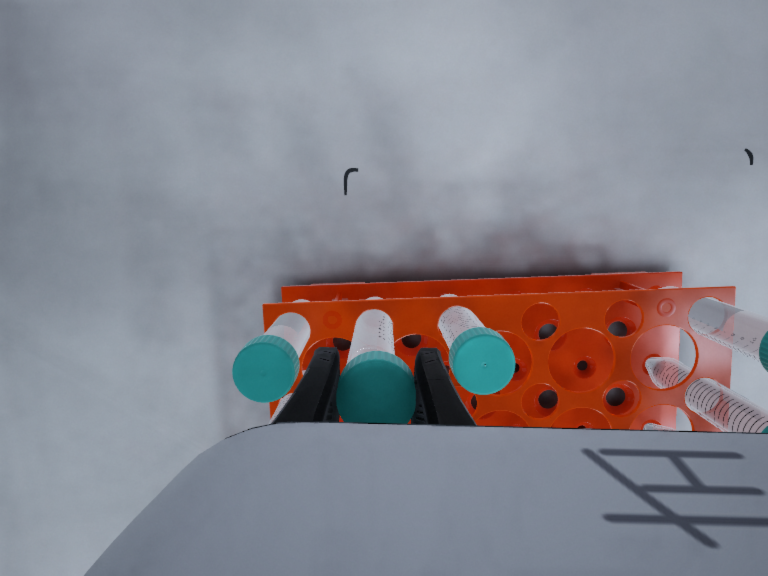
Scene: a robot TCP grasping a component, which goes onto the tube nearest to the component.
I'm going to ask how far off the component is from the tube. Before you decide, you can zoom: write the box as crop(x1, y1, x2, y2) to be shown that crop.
crop(280, 270, 440, 430)
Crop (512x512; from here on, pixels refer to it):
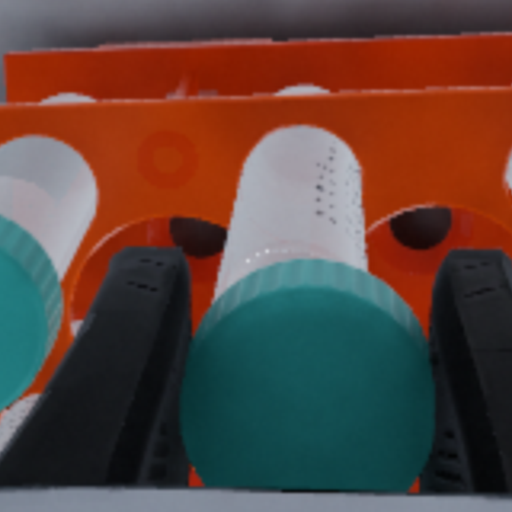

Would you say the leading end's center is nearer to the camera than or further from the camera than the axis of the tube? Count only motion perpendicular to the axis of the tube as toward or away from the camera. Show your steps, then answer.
Leading end at [309, 379], tube at [290, 318]
Gap along the axis ≈ 33.5 mm
Pushed straight on, it lands at [313, 274]
Its miss has a component of 45.0 px nearer to the camera
Scale that way ≈ 9.28 px/mm
Offset = 45.0 / 9.28 = 4.8 mm
So: nearer

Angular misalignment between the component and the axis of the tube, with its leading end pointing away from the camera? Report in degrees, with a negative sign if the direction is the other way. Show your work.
If it were straight, the component would be seen about 19° from end-on
It's seen about 15° from end-on
Its rear end leans 19 - 15 = 4° nearer to the camera, so its leading end points further from the camera
So: 4

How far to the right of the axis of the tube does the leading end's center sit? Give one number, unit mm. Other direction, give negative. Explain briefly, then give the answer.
Leading end at [309, 379], tube at [290, 318]
Gap along the axis ≈ 33.5 mm
Pushed straight on, it lands at [313, 274]
Its miss has a component of 20.2 px to the right
Scale that way ≈ 9.59 px/mm
Offset = 20.2 / 9.59 = 2.1 mm
So: 2.1

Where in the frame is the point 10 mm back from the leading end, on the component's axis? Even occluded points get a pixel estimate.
[308, 413]

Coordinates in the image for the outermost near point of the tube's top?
[295, 240]

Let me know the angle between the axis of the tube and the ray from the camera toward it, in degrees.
17

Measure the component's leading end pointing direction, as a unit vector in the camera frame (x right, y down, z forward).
[0.00, -0.10, 1.00]

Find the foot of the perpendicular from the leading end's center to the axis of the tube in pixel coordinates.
[282, 432]

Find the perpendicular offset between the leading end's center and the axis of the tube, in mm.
5.3
